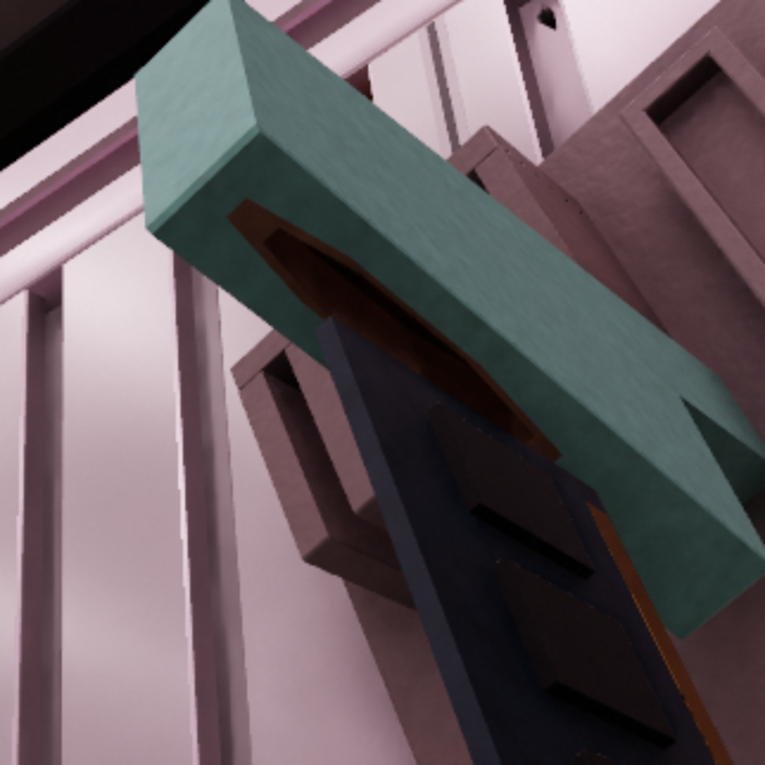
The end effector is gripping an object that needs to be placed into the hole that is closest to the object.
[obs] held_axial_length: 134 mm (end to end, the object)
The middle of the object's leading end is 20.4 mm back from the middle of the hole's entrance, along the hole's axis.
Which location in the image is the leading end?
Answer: (467, 416)

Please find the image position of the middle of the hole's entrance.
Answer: (406, 345)

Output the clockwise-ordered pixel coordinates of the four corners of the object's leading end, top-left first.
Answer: (314, 329), (330, 315), (594, 487), (580, 499)

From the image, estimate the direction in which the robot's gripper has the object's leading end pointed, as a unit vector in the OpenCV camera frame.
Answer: [-0.34, -0.62, 0.71]

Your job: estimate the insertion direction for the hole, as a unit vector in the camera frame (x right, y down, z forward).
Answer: [-0.24, -0.49, 0.84]

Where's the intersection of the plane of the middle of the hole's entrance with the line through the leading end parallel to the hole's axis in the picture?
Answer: (414, 268)

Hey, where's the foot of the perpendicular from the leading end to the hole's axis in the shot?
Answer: (457, 500)

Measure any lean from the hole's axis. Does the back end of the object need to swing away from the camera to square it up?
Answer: No

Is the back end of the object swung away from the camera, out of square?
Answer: Yes

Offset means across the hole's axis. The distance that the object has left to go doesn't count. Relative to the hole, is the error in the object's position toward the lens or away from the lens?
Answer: Toward the lens

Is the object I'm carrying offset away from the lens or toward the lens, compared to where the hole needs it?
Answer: It's offset toward the lens.
